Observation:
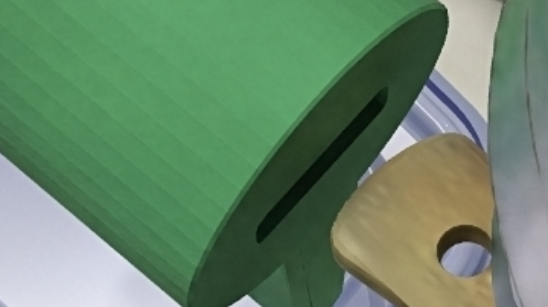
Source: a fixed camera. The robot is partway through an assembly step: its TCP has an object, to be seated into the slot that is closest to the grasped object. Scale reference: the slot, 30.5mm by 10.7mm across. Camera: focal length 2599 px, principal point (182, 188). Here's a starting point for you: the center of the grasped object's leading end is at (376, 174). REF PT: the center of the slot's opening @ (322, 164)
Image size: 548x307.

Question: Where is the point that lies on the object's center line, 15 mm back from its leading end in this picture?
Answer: (445, 242)
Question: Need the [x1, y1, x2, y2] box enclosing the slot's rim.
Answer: [255, 80, 388, 247]
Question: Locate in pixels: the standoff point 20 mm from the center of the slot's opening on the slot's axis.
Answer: (423, 246)
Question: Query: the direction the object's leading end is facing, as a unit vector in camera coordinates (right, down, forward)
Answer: [-0.64, -0.66, 0.38]
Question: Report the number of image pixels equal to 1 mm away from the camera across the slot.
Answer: 1.4
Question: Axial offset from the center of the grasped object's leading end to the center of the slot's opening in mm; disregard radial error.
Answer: 8.4 mm
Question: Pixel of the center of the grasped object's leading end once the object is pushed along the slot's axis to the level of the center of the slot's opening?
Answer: (333, 140)
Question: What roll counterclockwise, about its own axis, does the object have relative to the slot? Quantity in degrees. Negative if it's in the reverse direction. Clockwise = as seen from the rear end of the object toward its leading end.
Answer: 0
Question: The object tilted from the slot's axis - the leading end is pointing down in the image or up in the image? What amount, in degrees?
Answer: 5° up
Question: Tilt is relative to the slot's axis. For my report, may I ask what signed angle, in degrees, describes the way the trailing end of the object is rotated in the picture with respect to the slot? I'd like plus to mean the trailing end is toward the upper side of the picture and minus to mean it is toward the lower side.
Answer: -5°
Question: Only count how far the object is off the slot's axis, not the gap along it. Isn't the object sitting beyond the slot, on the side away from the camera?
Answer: No
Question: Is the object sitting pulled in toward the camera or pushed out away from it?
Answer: Pulled in toward the camera, 4.9 mm.
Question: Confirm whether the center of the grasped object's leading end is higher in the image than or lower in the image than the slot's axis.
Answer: Higher
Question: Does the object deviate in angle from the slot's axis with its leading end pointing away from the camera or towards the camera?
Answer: Away
